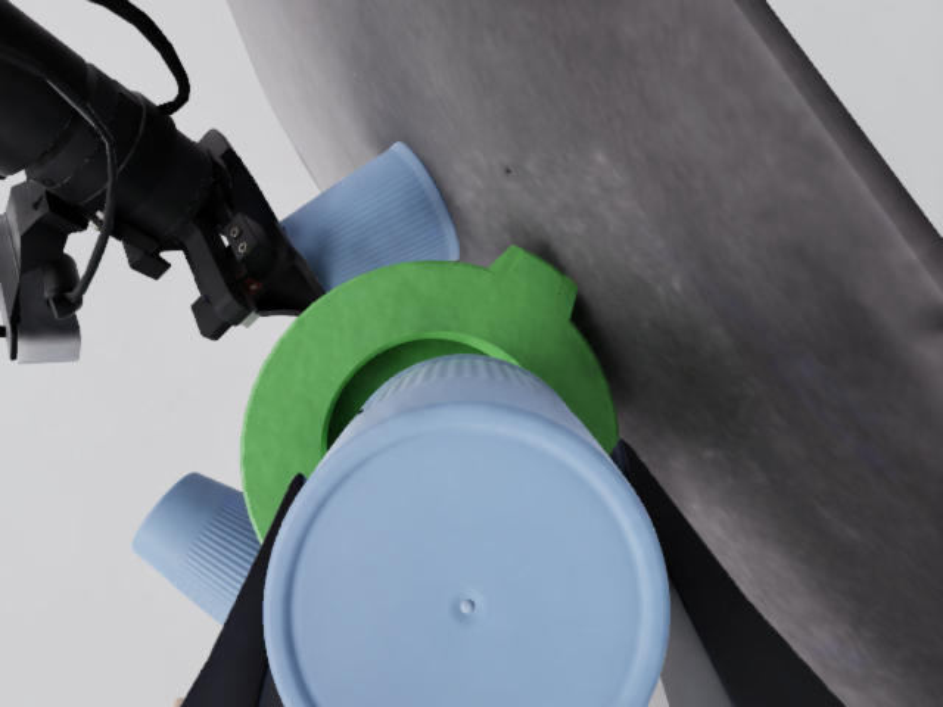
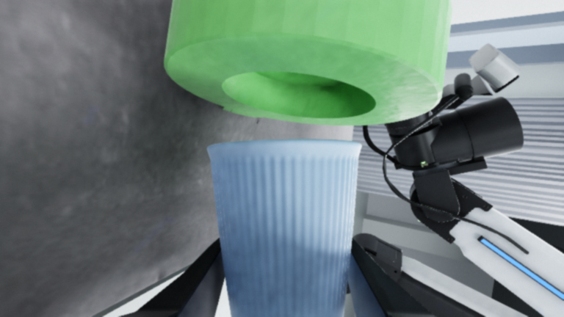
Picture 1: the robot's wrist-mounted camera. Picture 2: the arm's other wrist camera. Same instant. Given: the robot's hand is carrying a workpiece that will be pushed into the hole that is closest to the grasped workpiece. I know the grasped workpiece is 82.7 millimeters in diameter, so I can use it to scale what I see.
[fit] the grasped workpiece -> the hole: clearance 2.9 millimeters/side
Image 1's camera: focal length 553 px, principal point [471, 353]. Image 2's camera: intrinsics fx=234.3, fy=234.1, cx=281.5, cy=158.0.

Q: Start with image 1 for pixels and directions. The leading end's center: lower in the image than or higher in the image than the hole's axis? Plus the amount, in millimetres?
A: 8 mm lower
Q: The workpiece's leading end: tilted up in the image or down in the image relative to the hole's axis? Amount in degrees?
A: 1° up
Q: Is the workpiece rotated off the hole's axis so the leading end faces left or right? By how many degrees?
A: 9° right
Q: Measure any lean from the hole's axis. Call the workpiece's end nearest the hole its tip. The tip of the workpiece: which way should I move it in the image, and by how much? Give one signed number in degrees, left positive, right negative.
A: 9°
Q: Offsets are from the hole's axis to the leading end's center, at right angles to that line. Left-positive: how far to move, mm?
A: 5 mm
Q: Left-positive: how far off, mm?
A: -5 mm
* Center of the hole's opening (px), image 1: [440, 447]
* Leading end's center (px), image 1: [465, 480]
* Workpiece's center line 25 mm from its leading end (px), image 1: [465, 494]
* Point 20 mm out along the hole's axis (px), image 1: [447, 451]
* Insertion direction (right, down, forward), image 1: [-0.16, 0.09, 0.98]
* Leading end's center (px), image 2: [284, 146]
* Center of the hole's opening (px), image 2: [297, 101]
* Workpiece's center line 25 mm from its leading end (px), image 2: [284, 191]
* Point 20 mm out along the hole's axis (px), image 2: [292, 134]
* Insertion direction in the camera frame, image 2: [0.13, -0.99, 0.02]
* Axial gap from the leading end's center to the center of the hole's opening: 29 mm
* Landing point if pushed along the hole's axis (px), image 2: [290, 96]
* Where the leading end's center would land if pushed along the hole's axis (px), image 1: [453, 469]
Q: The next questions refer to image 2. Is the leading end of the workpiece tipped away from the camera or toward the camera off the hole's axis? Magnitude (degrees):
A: 0°
